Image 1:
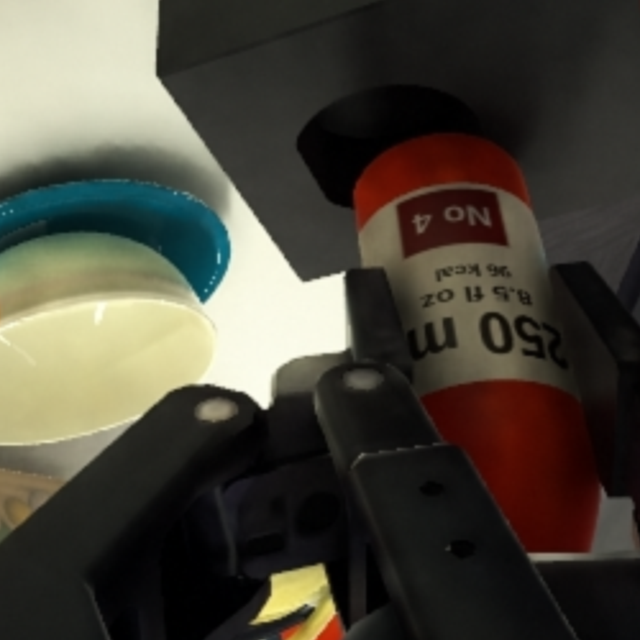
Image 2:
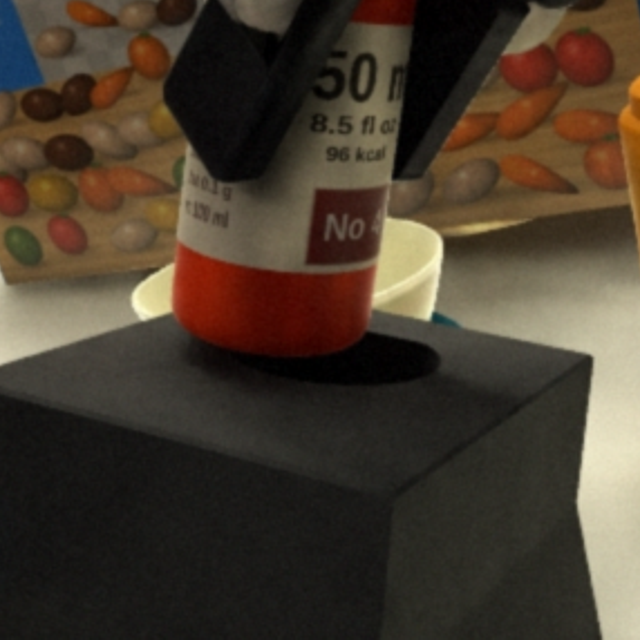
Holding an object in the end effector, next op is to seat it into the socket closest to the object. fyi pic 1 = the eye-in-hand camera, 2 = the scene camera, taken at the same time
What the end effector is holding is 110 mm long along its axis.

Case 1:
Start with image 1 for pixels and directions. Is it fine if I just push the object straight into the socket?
No. Swing the object's tail end 3 degrees away from the camera, pivoting on its leading end. Move the object 7.7 mm left and 8.3 mm toward the camera. Then push it straight in.
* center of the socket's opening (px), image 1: (388, 152)
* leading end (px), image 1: (434, 185)
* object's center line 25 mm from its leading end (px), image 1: (455, 290)
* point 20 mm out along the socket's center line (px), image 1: (401, 237)
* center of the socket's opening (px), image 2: (335, 351)
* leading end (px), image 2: (268, 329)
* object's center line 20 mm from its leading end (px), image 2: (283, 213)
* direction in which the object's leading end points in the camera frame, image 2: [-0.14, 0.97, 0.19]
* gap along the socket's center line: 3.1 mm
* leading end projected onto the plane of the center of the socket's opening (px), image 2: (267, 348)
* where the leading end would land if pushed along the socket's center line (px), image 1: (432, 172)
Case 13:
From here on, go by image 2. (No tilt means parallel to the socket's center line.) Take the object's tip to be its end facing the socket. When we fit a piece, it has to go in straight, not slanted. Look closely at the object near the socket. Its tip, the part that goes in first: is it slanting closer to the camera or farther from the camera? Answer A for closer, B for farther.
B
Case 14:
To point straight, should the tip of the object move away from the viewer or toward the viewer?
toward
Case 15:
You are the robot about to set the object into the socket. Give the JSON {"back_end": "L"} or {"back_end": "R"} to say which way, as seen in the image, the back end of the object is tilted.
{"back_end": "R"}
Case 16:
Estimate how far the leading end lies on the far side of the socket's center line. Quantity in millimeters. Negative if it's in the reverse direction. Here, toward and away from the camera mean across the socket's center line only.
-0.7
